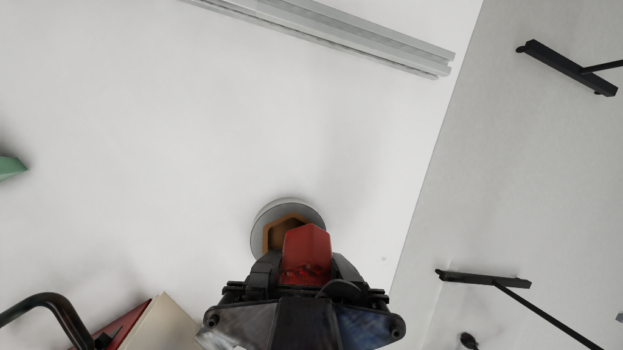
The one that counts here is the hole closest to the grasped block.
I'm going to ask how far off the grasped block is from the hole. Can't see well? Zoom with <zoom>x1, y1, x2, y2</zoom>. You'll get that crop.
<zoom>230, 150, 380, 300</zoom>
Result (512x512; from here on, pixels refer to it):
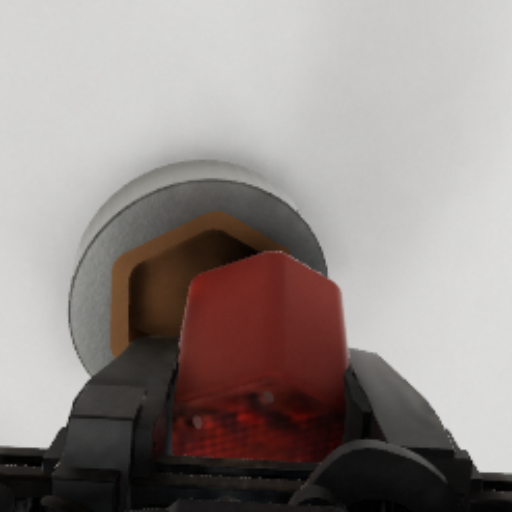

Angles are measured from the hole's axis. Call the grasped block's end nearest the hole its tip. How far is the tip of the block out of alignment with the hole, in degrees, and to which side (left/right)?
16.2 degrees, right

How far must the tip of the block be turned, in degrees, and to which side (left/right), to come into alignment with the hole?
16.2 degrees, left

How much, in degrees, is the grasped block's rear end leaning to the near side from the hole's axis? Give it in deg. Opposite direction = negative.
-10.6

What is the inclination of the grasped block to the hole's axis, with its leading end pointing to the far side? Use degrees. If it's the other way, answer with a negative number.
-10.6

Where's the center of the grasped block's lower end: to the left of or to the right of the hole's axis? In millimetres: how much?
Right, 15.0 mm

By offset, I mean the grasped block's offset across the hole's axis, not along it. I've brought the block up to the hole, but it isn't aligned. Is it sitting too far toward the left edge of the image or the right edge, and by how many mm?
The right edge, 15.0 mm

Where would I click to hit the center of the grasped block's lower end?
[264, 310]

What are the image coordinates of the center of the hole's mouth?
[204, 304]

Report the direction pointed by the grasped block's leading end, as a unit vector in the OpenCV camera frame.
[0.01, -0.43, 0.90]

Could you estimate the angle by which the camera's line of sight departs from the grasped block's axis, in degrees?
43.6°

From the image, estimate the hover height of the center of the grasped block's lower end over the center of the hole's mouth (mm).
9.8 mm

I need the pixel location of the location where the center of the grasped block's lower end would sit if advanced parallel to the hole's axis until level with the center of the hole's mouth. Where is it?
[257, 293]
